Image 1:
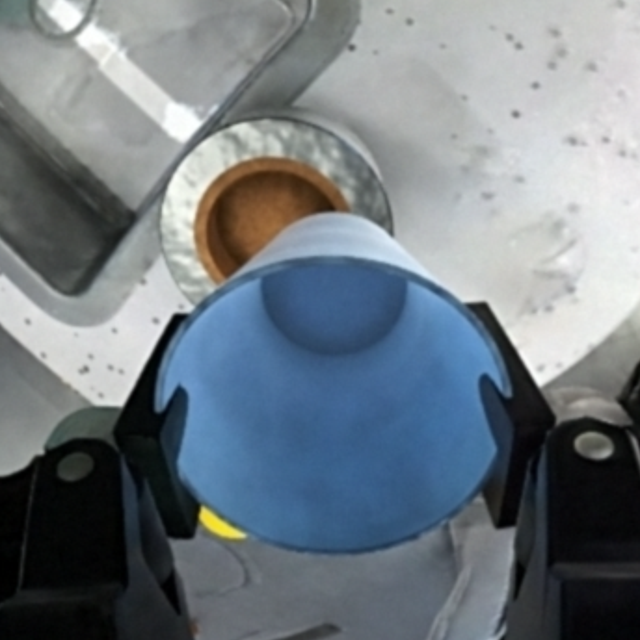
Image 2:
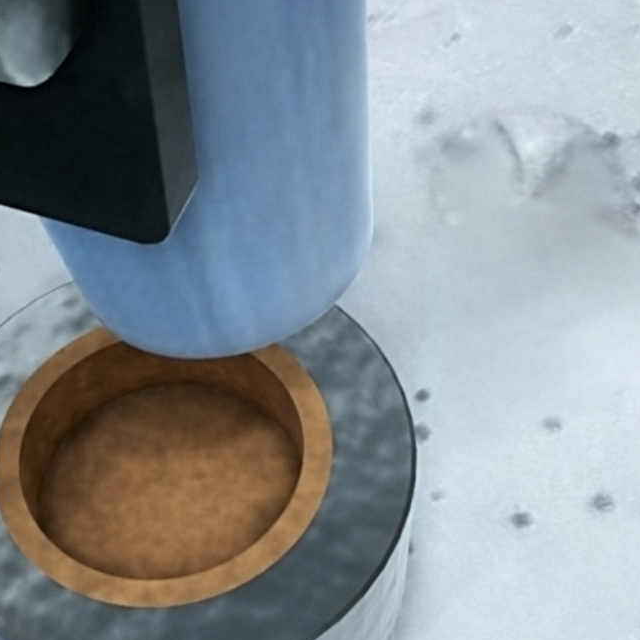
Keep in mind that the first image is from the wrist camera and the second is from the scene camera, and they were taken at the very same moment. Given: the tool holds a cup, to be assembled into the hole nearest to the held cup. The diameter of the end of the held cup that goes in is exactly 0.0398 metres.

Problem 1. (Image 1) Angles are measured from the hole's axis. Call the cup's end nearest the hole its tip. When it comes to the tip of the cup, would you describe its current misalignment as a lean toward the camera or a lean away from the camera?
Away

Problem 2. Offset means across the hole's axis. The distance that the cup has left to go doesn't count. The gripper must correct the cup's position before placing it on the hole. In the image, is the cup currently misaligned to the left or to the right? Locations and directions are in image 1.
To the right

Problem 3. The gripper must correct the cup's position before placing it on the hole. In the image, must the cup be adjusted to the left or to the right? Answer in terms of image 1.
To the left

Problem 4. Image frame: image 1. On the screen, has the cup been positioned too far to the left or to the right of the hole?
It has been positioned too far to the right.
